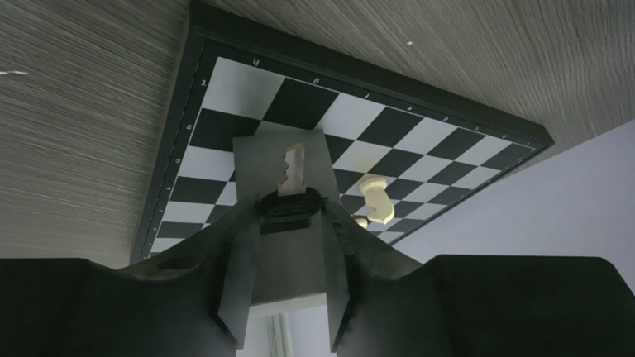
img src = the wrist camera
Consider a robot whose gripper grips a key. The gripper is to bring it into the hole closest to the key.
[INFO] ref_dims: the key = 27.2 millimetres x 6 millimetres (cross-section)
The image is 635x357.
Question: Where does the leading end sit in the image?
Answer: (291, 216)
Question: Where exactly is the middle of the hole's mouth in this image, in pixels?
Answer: (282, 222)
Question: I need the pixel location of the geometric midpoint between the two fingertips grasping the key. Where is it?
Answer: (291, 193)
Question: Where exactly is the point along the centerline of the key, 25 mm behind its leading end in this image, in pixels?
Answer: (291, 196)
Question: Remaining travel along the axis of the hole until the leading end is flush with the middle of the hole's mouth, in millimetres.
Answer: 26.9 mm
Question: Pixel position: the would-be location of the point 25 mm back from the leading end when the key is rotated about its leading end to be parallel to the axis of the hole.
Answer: (290, 190)
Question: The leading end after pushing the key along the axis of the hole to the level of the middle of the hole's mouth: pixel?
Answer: (291, 238)
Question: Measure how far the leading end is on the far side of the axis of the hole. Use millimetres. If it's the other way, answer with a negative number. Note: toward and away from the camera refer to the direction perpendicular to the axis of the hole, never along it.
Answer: -9.5
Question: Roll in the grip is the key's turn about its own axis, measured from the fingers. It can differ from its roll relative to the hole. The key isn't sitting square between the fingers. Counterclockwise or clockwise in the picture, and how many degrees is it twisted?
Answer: Counterclockwise, 9.4°
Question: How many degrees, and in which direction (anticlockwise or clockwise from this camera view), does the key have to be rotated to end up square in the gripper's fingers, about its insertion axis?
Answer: 9.4°, clockwise
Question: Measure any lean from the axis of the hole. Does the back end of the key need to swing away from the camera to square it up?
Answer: Yes
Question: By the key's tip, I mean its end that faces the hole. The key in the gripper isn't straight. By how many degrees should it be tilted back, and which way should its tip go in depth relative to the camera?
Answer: 6.3°, tip toward the camera
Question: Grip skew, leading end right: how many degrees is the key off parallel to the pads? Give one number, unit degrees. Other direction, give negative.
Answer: -1.2
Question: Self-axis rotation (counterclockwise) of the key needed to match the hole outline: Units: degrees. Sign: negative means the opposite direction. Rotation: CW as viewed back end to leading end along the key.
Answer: 0.3
